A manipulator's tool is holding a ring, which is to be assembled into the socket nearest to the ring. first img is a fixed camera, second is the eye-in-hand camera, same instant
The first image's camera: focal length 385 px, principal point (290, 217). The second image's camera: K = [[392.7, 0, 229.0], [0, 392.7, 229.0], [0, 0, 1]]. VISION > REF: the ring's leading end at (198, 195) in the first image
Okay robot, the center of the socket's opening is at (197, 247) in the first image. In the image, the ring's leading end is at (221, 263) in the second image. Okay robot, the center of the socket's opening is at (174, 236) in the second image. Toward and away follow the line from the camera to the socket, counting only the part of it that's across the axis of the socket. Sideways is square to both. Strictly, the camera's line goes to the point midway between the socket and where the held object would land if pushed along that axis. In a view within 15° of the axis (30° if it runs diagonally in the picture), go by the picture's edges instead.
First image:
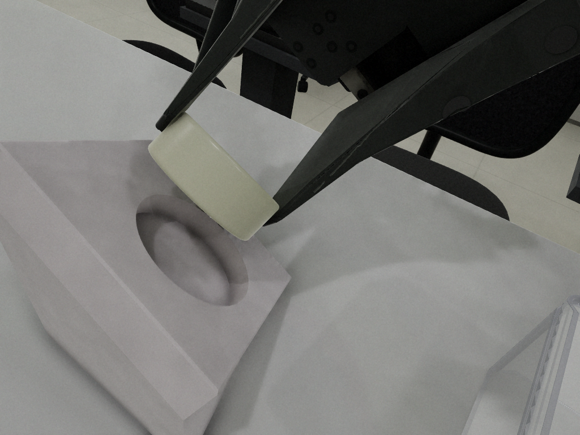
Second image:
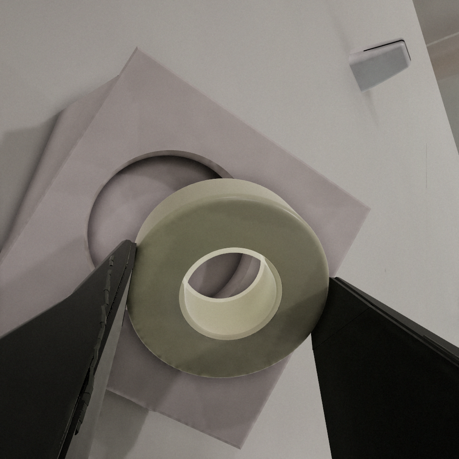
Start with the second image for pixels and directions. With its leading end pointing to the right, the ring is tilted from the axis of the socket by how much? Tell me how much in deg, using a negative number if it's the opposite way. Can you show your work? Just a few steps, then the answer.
Leading end at (221, 263)
10 mm back along its center line: (226, 280)
If it were straight, that would be at (231, 268)
The difference has a component of 4.0 px to the left
At about 3.93 px/mm, that's 4.0 / 3.93 = 1.0 mm
Its back end leans asin(1.0 / 10) = 6° that way, so its leading end points to the right
So: 6
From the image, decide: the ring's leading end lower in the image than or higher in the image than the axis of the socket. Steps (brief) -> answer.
Leading end at (221, 263), socket at (174, 236)
Gap along the axis ≈ 14.0 mm
Pushed straight in, it lands at (211, 257)
Its miss has a component of 22.2 px toward the bottom of the picture
Scale that way ≈ 3.31 px/mm
Offset = 22.2 / 3.31 = 6.7 mm
So: lower
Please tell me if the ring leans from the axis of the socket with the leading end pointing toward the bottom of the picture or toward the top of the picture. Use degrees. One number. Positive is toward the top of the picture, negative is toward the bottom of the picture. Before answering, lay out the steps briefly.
Leading end at (221, 263)
10 mm back along its center line: (226, 280)
If it were straight, that would be at (231, 268)
The difference has a component of 11.9 px toward the bottom of the picture
At about 4.03 px/mm, that's 11.9 / 4.03 = 3.0 mm
Its back end leans asin(3.0 / 10) = 17° that way, so its leading end points toward the top of the picture
So: 17
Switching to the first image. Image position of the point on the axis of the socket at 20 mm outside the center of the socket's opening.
(234, 212)
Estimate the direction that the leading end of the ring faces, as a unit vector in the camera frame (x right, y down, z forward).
[-0.71, 0.71, -0.01]
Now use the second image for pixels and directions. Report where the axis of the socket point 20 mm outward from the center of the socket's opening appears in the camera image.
(183, 240)
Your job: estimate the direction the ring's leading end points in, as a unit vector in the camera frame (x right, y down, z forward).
[-0.14, -0.34, 0.93]
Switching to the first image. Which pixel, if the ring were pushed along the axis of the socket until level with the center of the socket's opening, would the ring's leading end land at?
(174, 220)
